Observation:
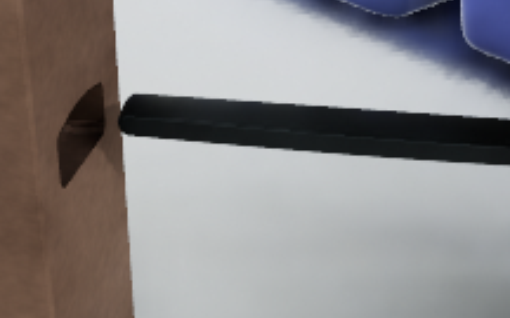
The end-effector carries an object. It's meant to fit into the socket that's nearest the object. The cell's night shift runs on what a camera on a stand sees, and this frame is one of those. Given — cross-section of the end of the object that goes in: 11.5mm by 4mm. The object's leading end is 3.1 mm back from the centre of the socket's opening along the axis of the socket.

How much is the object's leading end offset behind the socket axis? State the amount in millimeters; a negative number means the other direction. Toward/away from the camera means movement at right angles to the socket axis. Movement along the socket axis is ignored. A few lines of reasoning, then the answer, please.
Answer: Leading end at (120, 112), socket at (82, 129)
Gap along the axis ≈ 3.1 mm
Pushed straight in, it lands at (99, 110)
Its miss has a component of 14.8 px away from the viewer
Scale that way ≈ 2.43 px/mm
Offset = 14.8 / 2.43 = 6.1 mm
Final answer: 6.1
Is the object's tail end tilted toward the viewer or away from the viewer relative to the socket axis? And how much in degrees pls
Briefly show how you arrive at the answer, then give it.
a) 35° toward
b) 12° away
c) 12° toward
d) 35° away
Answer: If it were straight, the object would be seen about 72° from end-on
It's seen about 84° from end-on
Its tail end leans 84 - 72 = 12° away from the viewer, so its leading end points toward the viewer
Final answer: b
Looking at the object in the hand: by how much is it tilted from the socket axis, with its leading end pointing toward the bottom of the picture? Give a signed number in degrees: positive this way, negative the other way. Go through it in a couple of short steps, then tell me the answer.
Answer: Leading end at (120, 112)
50 mm back along its center line: (455, 136)
If it were straight, that would be at (464, 135)
The difference has a component of 0.7 px toward the bottom of the picture
At about 6.67 px/mm, that's 0.7 / 6.67 = 0.1 mm
Its tail end leans asin(0.1 / 50) = 0° that way
Final answer: 0
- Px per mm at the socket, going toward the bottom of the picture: 7.3
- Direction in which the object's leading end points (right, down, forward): [-0.98, -0.09, -0.20]
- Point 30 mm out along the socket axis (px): (298, 144)
